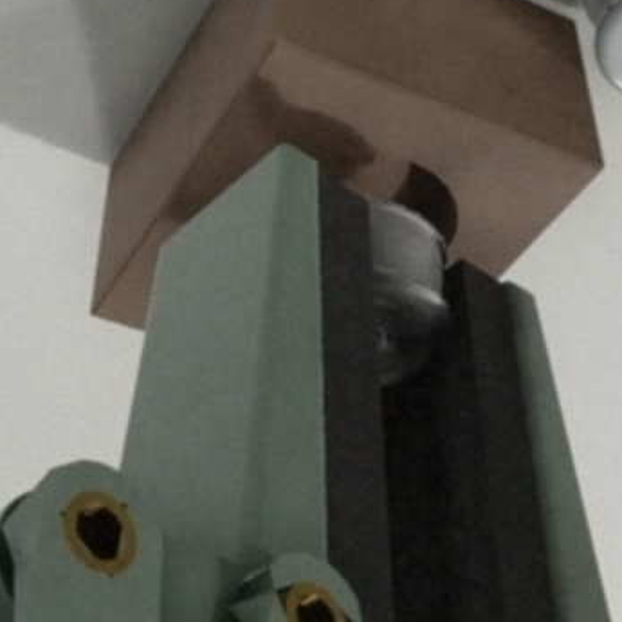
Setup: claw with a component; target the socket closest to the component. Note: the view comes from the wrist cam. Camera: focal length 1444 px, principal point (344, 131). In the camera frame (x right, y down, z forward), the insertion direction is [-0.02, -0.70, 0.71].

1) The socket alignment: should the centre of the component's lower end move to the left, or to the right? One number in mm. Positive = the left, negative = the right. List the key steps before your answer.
Leading end at (352, 257), socket at (357, 222)
Gap along the axis ≈ 8.5 mm
Pushed straight in, it lands at (350, 203)
Its miss has a component of 6.7 px to the left
Scale that way ≈ 8.23 px/mm
Offset = 6.7 / 8.23 = 0.8 mm
So: -0.8

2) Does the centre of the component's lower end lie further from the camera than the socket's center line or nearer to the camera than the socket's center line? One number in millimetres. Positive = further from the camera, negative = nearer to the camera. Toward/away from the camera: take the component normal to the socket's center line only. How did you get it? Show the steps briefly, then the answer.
Leading end at (352, 257), socket at (357, 222)
Gap along the axis ≈ 8.5 mm
Pushed straight in, it lands at (350, 203)
Its miss has a component of 19.7 px nearer to the camera
Scale that way ≈ 5.54 px/mm
Offset = 19.7 / 5.54 = 3.6 mm
So: -3.6

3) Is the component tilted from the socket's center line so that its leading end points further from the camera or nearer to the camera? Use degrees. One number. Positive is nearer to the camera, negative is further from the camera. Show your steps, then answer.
If it were straight, the component would be seen about 50° from end-on
It's seen about 49° from end-on
Its tail end leans 50 - 49 = 1° nearer to the camera, so its leading end points further from the camera
So: -1

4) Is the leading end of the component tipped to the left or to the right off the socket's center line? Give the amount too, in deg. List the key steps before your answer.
Leading end at (352, 257)
10 mm back along its center line: (353, 325)
If it were straight, that would be at (353, 325)
The difference has a component of 0.1 px to the left
At about 8.96 px/mm, that's 0.1 / 8.96 = 0.0 mm
Its tail end leans asin(0.0 / 10) = 0° that way
So: 0°

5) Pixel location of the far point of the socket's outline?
(359, 287)

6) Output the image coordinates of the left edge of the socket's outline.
(257, 225)

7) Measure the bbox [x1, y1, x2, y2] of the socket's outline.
[257, 152, 458, 287]

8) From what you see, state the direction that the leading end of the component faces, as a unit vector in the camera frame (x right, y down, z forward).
[-0.02, -0.70, 0.71]
